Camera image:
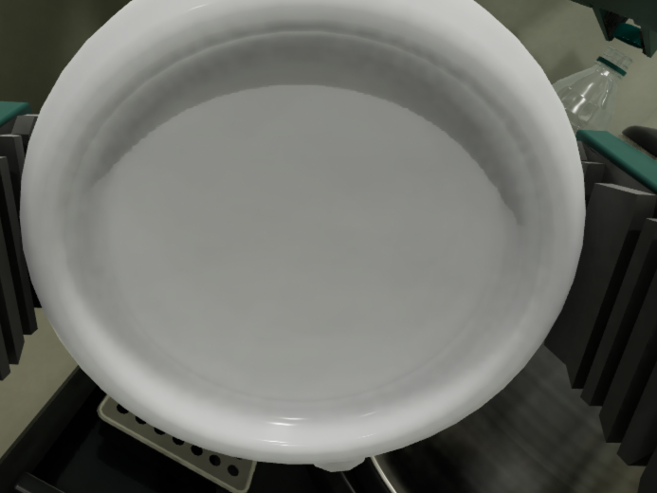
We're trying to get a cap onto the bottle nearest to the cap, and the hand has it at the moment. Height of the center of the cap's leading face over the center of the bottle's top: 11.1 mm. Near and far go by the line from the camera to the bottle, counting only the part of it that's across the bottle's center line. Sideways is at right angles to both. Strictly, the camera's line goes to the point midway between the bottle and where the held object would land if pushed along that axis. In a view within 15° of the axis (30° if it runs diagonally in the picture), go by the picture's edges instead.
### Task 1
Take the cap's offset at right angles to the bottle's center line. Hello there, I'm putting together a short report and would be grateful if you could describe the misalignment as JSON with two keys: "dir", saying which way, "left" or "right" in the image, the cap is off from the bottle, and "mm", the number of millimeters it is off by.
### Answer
{"dir": "left", "mm": 1.7}
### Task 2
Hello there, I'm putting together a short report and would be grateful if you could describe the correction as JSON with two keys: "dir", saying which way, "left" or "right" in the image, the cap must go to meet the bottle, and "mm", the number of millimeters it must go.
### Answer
{"dir": "right", "mm": 1.7}
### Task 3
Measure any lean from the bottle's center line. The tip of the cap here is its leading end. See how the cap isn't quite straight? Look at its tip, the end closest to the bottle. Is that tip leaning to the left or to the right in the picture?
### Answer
Right
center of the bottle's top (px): (621, 53)
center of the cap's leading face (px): (628, 42)
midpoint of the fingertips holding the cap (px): (636, 37)
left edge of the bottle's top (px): (608, 45)
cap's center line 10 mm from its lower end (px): (635, 31)
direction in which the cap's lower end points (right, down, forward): [-0.41, 0.84, 0.35]
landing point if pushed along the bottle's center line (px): (620, 52)
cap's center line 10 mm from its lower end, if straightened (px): (636, 32)
